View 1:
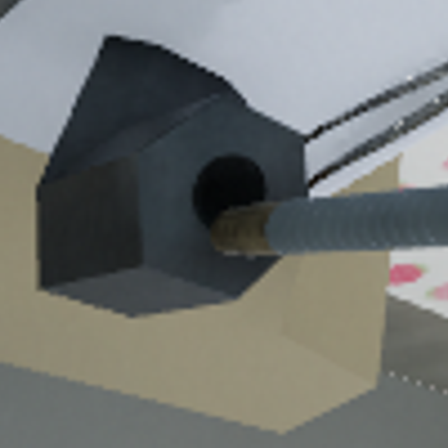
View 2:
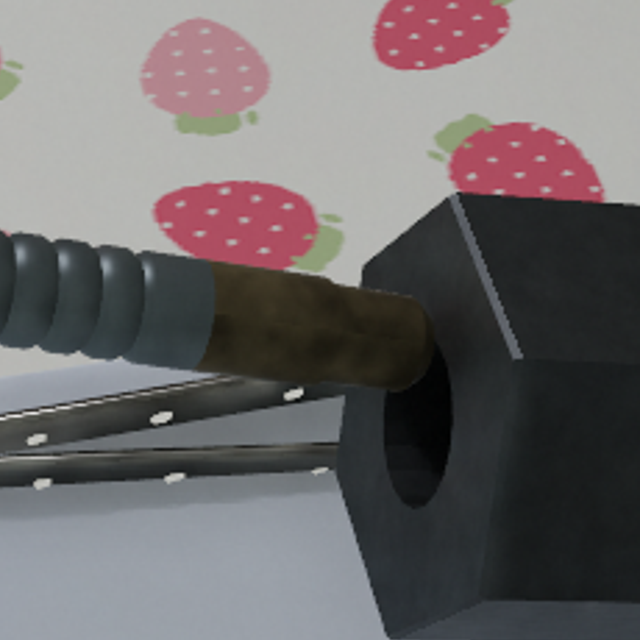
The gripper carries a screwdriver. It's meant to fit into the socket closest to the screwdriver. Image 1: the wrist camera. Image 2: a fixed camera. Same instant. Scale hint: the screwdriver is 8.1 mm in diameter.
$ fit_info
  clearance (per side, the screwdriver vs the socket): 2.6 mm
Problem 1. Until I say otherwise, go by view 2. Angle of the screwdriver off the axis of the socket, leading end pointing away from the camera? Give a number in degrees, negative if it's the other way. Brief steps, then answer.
If it were straight, the screwdriver would be seen about 67° from end-on
It's seen about 65° from end-on
Its rear end leans 67 - 65 = 2° towards the camera, so its leading end points away from the camera
Answer: +2
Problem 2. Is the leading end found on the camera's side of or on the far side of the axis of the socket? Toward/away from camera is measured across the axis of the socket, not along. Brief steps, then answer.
View 2: leading end at [419, 345], socket at [416, 420]
View 1: leading end at [227, 231], socket at [230, 193]
Let g be the gap along the axis, d the offset away from view 2's camera, and s the offset downward in view 2
s ≈ -5.6 mm
In view 2 it looks 0.0 mm out along the axis: 0.92 g + 0.39 d + 0.01 s = 0.0
In view 1 it looks -1.4 mm out along the axis: 0.51 g + 0.85 d - 0.13 s = -1.4
Solving: g = 1.5 mm, d = -3.4 mm
Answer: camera's side
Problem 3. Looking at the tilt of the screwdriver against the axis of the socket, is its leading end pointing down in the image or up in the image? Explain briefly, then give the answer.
Leading end at [419, 345]
20 mm back along its center line: [168, 310]
If it were straight, that would be at [163, 332]
The difference has a component of 21.9 px up in the image
At about 13.88 px/mm, that's 21.9 / 13.88 = 1.6 mm
Its rear end leans asin(1.6 / 20) = 5° that way, so its leading end points down in the image
Answer: down
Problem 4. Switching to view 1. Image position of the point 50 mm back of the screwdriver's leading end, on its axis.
[424, 217]
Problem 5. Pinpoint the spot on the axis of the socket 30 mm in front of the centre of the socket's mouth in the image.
[337, 164]
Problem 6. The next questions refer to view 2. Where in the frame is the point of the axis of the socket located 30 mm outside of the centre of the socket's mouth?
[32, 404]
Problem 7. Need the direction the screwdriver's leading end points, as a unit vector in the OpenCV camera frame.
[0.94, 0.14, 0.32]
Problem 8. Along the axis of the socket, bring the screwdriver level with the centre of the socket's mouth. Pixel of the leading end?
[437, 346]
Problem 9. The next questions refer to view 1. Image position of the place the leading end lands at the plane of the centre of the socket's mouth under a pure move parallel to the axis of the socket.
[223, 232]
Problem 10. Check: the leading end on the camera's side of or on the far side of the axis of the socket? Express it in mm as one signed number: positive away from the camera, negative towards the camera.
-2.2
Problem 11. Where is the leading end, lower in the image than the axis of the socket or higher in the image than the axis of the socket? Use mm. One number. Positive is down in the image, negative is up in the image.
+6.1
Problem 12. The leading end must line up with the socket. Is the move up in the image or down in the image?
up
